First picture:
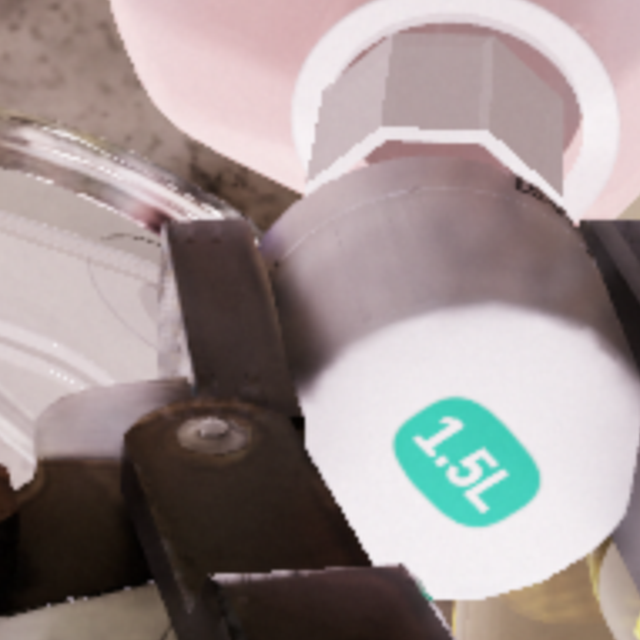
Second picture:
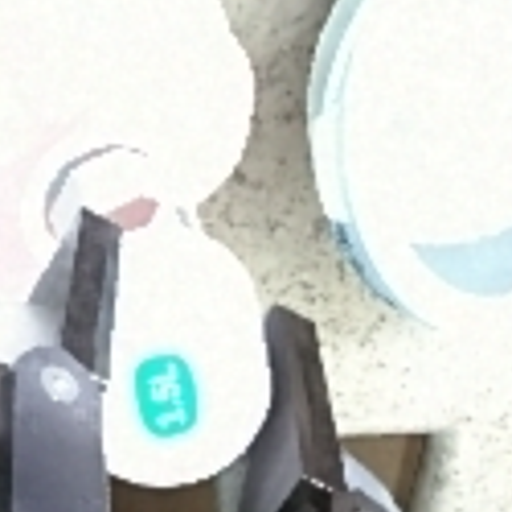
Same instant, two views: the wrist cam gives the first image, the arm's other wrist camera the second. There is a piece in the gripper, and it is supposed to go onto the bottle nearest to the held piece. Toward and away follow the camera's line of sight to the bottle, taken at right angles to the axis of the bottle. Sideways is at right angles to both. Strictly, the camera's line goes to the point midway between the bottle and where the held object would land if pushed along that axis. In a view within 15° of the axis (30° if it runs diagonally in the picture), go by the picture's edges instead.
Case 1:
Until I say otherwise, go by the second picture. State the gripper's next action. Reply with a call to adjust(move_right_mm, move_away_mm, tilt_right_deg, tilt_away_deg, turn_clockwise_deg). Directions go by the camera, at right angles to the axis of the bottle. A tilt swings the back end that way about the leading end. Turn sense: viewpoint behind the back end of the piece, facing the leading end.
adjust(1.7, -2.2, 12, 8, 0)
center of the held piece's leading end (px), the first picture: (415, 309)
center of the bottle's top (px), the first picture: (430, 234)
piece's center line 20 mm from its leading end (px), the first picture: (461, 445)
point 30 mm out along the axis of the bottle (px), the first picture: (411, 440)
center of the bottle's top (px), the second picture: (139, 254)
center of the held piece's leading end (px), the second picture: (160, 316)
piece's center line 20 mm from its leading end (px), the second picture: (165, 391)
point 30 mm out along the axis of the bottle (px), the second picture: (191, 352)
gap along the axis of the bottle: 15 mm
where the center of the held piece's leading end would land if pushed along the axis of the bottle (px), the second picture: (136, 269)
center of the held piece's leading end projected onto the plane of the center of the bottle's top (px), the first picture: (425, 211)
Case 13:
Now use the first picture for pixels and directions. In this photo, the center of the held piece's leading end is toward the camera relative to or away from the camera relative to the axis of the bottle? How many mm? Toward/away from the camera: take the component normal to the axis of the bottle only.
toward, 3 mm
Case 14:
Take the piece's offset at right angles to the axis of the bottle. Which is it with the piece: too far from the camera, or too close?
Too close to the camera, 3 mm.
